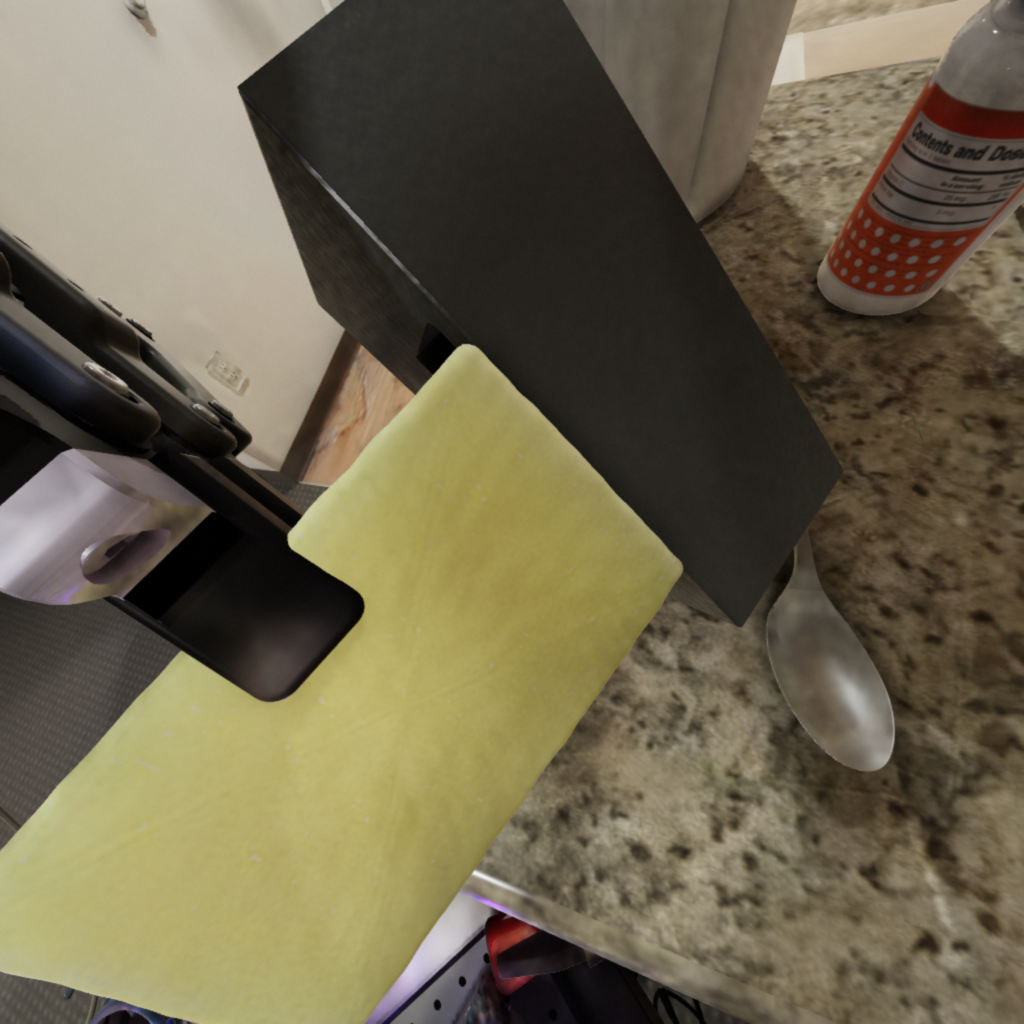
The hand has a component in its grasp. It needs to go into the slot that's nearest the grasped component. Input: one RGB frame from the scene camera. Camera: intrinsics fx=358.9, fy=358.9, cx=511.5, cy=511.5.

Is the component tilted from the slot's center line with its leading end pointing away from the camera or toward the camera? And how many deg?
0.1 deg away

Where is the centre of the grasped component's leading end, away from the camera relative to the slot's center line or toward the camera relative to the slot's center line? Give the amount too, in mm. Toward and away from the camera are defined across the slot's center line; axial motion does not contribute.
11.2 mm toward

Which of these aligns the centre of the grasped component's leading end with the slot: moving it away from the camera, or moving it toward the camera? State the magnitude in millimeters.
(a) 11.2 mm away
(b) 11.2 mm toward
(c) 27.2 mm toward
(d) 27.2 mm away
a

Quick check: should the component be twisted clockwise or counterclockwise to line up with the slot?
clockwise

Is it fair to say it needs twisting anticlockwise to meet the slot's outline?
No

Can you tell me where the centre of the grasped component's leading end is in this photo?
(571, 466)

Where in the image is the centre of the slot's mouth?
(529, 450)

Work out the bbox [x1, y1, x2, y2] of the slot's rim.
[415, 318, 643, 542]

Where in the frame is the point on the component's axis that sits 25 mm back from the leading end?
(503, 551)

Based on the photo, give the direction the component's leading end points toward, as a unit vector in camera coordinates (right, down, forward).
[0.63, -0.77, 0.15]

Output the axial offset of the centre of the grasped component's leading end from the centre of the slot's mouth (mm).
0.2

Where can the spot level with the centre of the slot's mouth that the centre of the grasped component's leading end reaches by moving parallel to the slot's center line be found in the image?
(572, 466)

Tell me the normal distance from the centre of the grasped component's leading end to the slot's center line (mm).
15.4
